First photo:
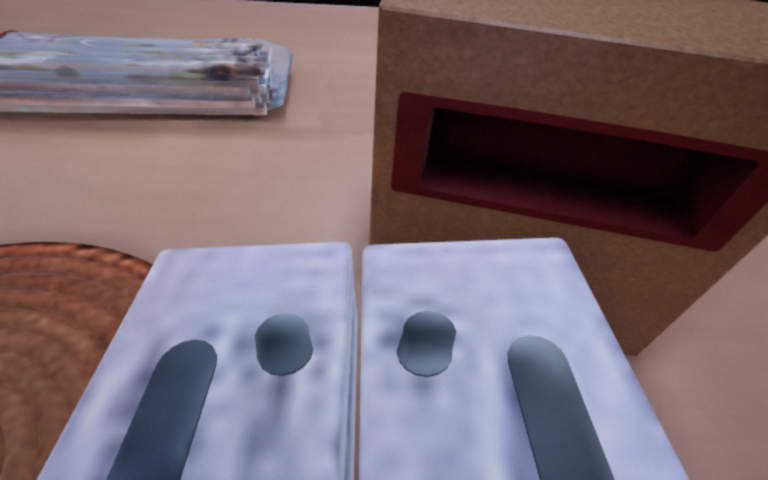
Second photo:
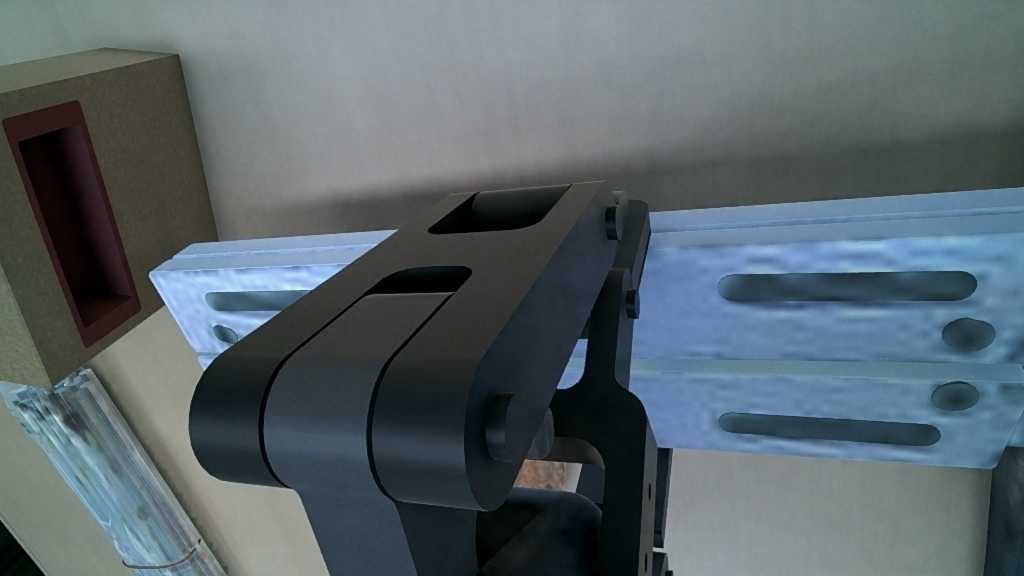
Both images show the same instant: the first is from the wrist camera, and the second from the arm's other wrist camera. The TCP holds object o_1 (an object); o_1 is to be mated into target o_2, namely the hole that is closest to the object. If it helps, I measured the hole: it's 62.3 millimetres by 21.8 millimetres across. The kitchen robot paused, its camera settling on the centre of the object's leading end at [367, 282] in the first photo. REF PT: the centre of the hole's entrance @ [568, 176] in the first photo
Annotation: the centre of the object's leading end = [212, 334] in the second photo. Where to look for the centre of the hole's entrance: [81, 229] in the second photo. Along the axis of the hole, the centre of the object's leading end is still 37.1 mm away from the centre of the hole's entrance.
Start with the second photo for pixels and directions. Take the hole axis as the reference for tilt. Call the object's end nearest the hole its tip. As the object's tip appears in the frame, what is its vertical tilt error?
Tip tilted down
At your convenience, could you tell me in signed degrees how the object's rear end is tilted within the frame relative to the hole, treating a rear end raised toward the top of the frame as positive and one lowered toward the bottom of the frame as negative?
+8°
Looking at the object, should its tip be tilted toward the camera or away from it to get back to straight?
toward
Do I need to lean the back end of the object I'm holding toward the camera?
No.
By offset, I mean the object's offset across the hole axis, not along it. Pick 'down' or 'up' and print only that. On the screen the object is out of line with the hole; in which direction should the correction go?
up
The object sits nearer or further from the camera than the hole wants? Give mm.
Further, 21.0 mm.
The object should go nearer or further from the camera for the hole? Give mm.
Nearer, 21.0 mm.
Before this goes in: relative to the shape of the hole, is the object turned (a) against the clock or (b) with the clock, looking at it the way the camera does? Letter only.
a
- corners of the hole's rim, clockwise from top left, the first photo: [430, 105], [763, 160], [692, 239], [418, 187]
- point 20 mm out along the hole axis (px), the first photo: [576, 243]
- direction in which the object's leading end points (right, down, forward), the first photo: [-0.03, -0.67, 0.74]
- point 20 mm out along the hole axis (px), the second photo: [137, 237]
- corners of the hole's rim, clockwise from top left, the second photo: [15, 142], [79, 122], [132, 297], [84, 329]
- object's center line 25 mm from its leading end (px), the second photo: [270, 334]
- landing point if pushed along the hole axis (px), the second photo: [115, 318]
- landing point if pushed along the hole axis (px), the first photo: [408, 153]
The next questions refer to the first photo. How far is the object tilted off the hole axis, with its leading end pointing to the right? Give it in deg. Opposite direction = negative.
-15
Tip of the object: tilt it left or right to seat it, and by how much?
Right by 15°
